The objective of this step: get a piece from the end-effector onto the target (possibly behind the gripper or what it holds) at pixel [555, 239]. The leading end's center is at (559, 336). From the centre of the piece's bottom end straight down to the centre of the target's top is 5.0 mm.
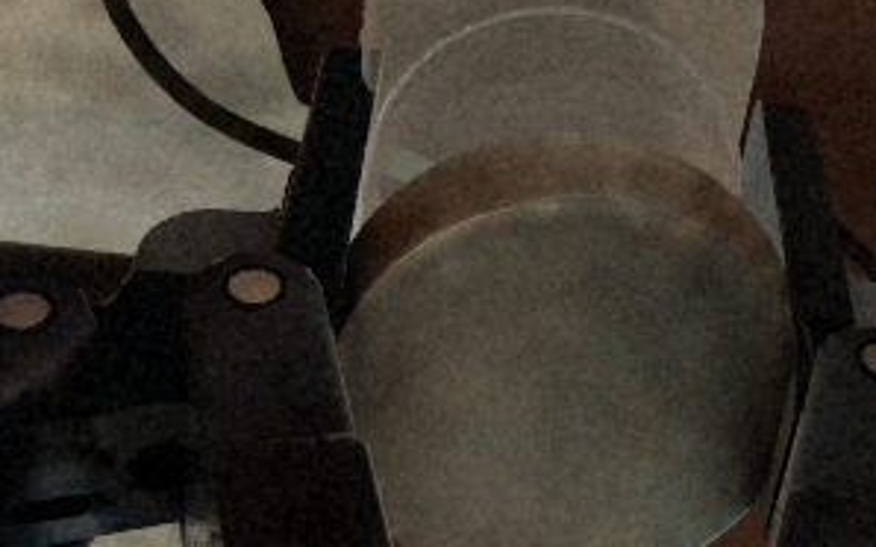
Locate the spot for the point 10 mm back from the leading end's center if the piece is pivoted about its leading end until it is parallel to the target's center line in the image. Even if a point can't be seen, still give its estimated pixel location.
(560, 401)
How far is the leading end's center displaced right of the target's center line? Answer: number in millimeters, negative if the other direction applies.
0.2
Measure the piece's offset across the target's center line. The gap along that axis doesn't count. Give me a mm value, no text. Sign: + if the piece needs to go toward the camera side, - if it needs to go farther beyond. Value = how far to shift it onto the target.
7.7
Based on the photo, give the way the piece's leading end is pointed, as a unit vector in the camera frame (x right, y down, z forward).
[-0.06, -0.40, 0.91]
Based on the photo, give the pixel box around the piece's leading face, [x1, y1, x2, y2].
[323, 130, 791, 522]
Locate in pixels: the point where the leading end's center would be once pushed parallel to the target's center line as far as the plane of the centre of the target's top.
(558, 306)
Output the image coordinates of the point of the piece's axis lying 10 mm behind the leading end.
(561, 401)
